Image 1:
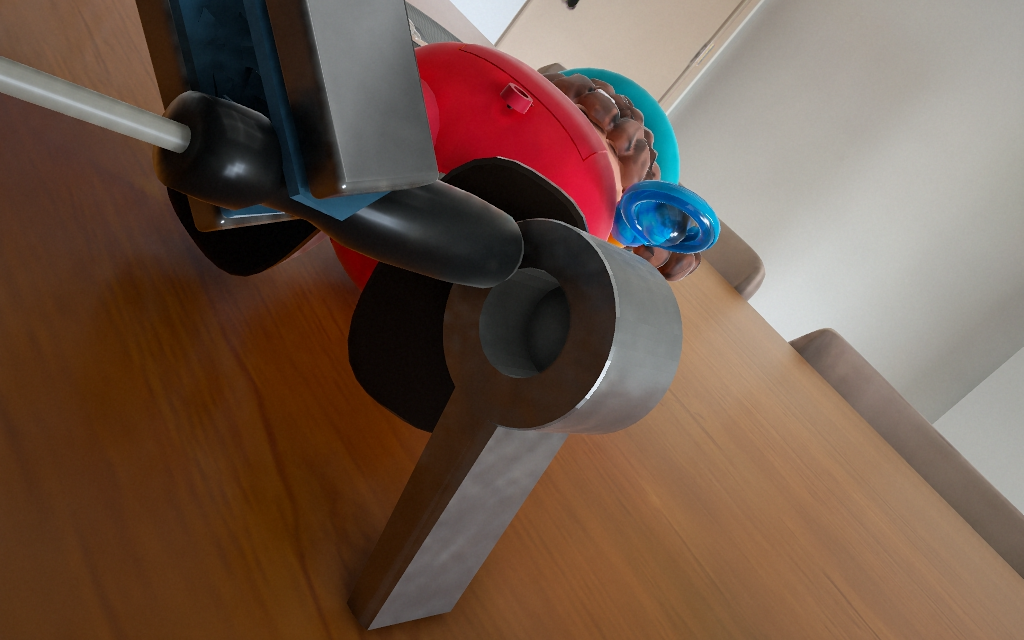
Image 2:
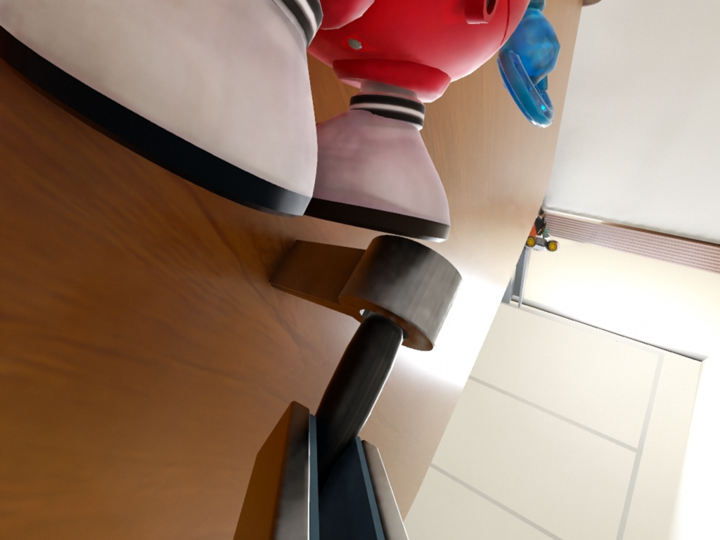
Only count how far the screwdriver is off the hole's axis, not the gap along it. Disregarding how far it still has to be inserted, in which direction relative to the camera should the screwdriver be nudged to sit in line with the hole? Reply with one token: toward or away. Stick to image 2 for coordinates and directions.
away
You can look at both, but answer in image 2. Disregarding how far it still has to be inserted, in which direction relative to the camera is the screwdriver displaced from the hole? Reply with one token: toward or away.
toward
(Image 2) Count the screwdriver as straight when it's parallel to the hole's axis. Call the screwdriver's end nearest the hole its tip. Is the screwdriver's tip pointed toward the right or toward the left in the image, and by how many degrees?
Toward the left, 2°
